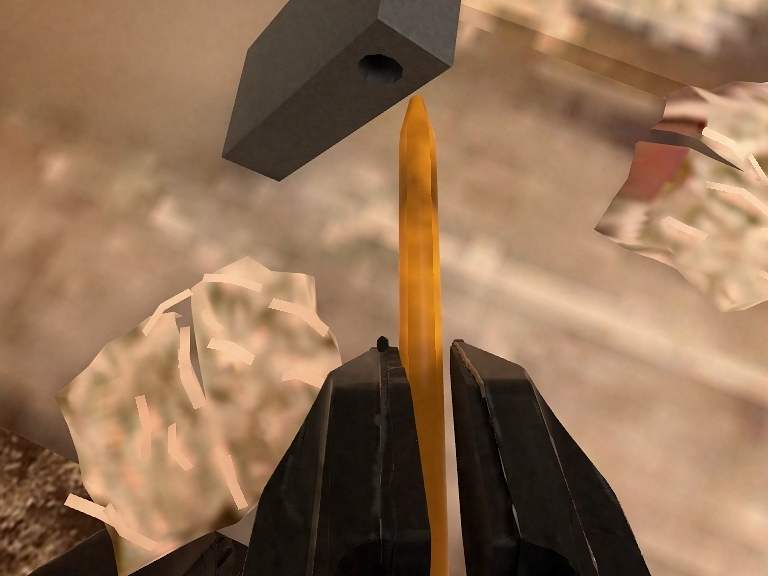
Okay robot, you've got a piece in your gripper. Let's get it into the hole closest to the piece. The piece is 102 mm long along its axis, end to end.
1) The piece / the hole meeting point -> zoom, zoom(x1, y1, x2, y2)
zoom(280, 50, 510, 280)
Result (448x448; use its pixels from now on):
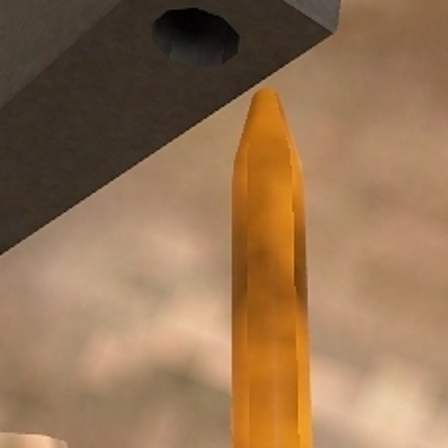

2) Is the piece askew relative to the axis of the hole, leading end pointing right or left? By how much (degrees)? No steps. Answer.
7.4 degrees left

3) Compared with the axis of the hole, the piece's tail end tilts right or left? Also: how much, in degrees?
7.4 degrees right

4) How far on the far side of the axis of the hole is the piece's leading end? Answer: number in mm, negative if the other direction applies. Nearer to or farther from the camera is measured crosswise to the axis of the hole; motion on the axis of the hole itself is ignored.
0.4

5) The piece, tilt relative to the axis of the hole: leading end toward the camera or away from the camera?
Away

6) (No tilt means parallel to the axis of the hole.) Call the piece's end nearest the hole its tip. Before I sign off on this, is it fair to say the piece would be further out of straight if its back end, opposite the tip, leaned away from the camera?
No
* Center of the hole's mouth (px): (195,38)
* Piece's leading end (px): (265,92)
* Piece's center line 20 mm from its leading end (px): (268,251)
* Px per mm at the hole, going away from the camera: 5.8
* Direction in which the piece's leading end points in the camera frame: [0.01, -0.94, 0.34]
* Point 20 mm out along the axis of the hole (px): (168,197)
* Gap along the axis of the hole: 5.1 mm
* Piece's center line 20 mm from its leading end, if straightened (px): (242,254)
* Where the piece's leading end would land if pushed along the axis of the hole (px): (271,53)
